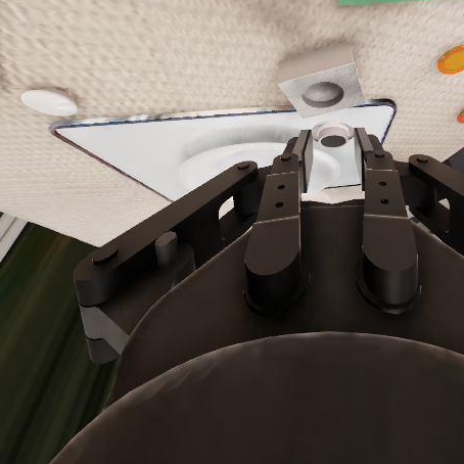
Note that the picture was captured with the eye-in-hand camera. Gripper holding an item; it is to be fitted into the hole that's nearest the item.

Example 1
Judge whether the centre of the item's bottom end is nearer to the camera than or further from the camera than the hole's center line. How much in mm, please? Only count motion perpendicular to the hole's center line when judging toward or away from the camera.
5.7 mm further

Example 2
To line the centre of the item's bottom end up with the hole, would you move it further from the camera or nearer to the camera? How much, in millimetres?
5.7 mm nearer

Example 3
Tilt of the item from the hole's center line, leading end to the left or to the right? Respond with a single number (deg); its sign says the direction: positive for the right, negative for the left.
+3.7

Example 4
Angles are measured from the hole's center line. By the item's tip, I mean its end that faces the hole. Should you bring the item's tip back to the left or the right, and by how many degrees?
The left, 3.7°
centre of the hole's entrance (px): (323, 95)
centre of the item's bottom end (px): (332, 126)
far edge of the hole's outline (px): (324, 107)
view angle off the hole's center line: 52.3 degrees
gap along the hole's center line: 22.6 mm
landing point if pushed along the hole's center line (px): (329, 99)
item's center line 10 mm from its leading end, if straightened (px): (334, 140)
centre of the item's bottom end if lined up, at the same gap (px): (325, 123)
